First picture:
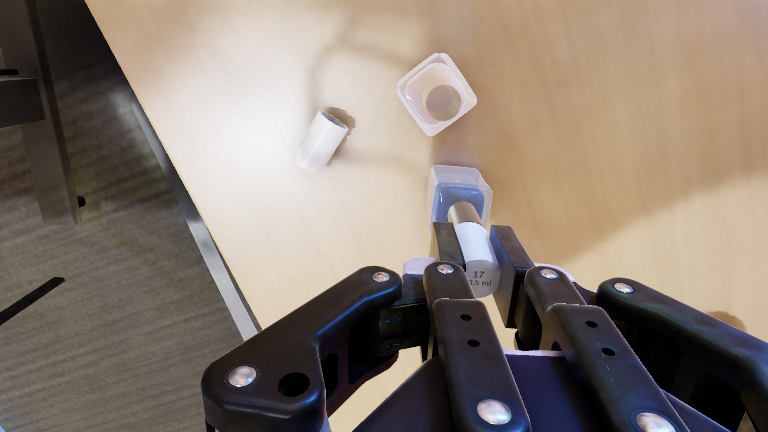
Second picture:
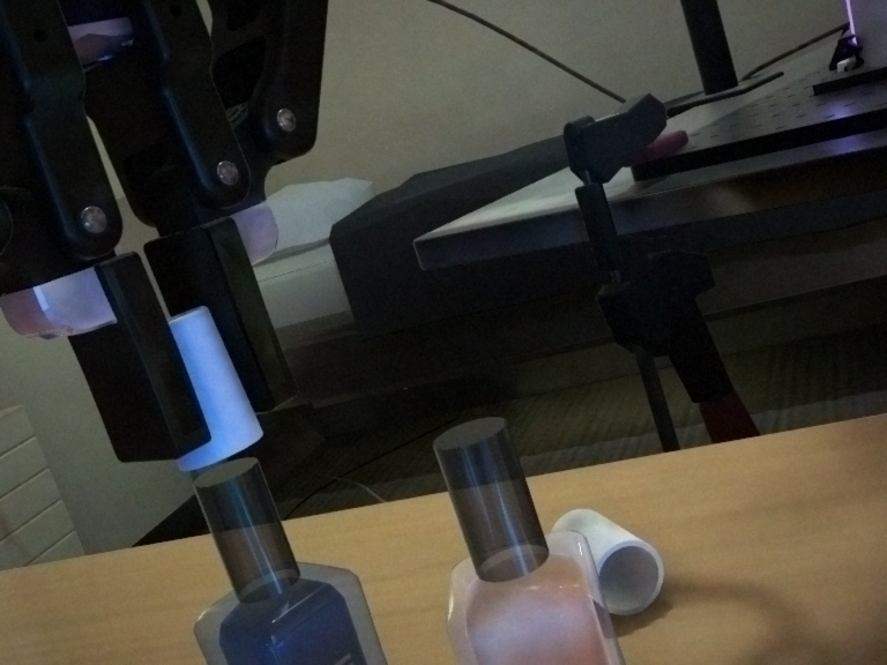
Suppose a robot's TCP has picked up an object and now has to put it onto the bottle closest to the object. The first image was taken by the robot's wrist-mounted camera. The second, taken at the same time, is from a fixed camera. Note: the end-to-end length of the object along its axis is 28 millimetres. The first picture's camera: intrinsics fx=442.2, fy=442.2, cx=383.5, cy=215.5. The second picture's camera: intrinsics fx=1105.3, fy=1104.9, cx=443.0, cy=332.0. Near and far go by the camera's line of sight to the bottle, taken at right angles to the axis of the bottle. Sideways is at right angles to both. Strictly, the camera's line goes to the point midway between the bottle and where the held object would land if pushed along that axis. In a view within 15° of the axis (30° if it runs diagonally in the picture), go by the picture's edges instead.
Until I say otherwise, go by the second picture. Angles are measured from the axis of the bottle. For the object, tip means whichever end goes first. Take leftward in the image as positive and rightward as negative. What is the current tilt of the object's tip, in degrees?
-2°
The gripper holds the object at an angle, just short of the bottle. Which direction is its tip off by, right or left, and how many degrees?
Right, 2 degrees
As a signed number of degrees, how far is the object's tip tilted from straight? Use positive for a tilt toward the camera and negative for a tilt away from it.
+4°
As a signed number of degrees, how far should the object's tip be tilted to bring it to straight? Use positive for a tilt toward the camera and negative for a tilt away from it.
-4°
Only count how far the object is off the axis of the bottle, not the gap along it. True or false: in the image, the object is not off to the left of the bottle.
True
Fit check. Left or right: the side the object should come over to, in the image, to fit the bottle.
Left
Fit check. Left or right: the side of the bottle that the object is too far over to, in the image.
Right
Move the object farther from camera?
No
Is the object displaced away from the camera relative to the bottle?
Yes
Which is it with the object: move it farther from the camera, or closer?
Move it closer to the camera, 1.7 mm.
